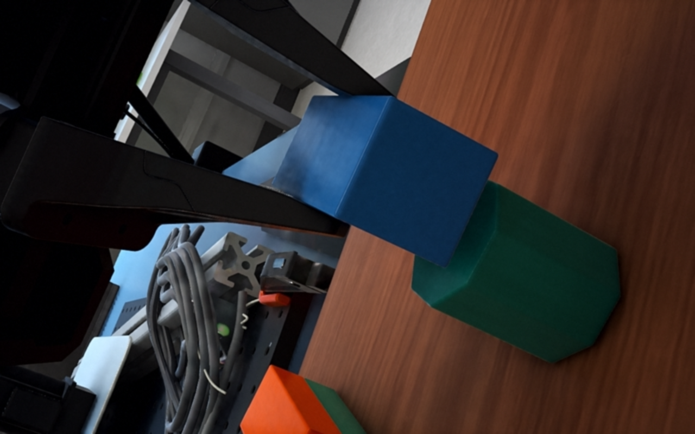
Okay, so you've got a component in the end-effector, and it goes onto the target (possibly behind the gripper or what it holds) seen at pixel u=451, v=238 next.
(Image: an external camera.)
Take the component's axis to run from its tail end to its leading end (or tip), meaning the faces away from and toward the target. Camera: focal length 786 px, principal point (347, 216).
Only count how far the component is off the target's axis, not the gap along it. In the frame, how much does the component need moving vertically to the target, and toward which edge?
6.1 mm, toward the bottom edge
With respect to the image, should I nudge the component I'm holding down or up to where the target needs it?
down
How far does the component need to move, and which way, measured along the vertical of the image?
6.1 mm toward the bottom
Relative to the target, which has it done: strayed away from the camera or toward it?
away
